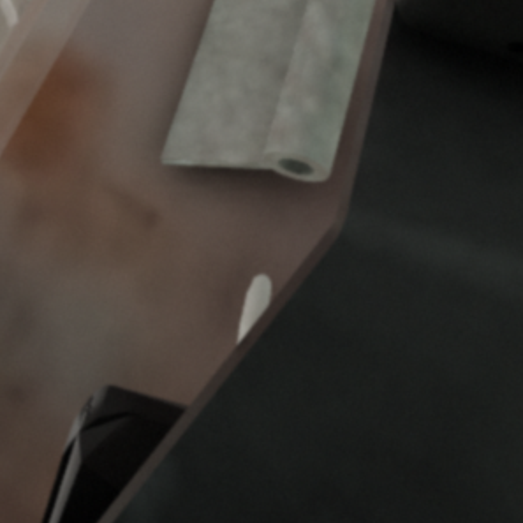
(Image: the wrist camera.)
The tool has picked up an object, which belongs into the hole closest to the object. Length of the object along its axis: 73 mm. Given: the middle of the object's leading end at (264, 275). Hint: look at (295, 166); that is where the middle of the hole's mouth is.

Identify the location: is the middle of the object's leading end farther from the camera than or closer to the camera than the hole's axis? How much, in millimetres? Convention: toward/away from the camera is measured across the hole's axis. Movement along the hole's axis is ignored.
closer, 0.1 mm

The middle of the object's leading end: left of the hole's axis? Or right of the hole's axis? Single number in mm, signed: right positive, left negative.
-0.3

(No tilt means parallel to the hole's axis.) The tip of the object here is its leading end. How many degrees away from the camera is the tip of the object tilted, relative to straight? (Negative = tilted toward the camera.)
-9°

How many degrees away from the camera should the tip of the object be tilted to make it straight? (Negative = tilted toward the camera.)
9°

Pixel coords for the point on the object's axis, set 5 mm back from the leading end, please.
(256, 303)

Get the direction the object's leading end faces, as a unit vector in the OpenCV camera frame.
[0.29, -0.91, 0.30]

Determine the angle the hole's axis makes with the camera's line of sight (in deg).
69°

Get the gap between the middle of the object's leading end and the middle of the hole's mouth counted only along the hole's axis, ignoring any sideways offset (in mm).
21.4 mm

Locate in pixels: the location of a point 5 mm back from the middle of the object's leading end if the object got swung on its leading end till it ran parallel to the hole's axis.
(256, 302)

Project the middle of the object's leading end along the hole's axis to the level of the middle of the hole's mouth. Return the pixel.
(294, 166)

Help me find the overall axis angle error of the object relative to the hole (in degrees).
9°
